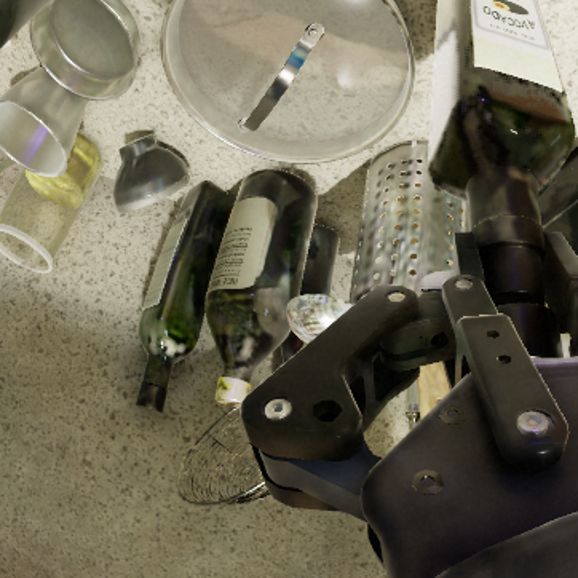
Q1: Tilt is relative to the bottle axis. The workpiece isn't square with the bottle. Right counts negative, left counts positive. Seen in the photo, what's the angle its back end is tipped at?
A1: -3°
